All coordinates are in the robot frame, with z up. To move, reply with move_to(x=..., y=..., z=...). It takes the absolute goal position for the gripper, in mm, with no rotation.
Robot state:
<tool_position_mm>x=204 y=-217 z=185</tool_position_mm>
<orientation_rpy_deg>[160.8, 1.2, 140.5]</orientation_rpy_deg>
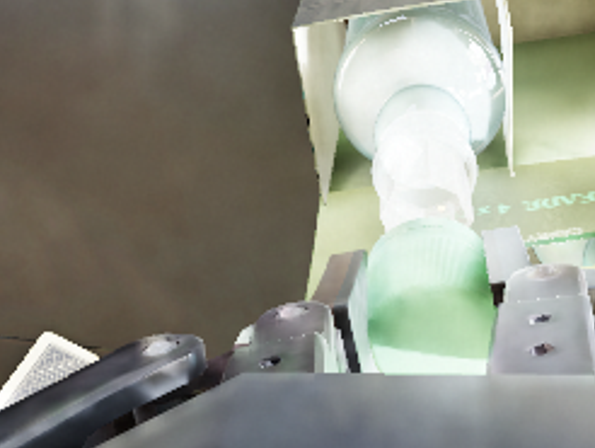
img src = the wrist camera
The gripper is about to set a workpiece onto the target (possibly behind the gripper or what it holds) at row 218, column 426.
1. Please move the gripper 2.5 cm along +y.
move_to(x=204, y=-192, z=185)
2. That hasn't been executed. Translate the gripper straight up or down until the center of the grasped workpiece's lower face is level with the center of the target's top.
move_to(x=204, y=-217, z=166)
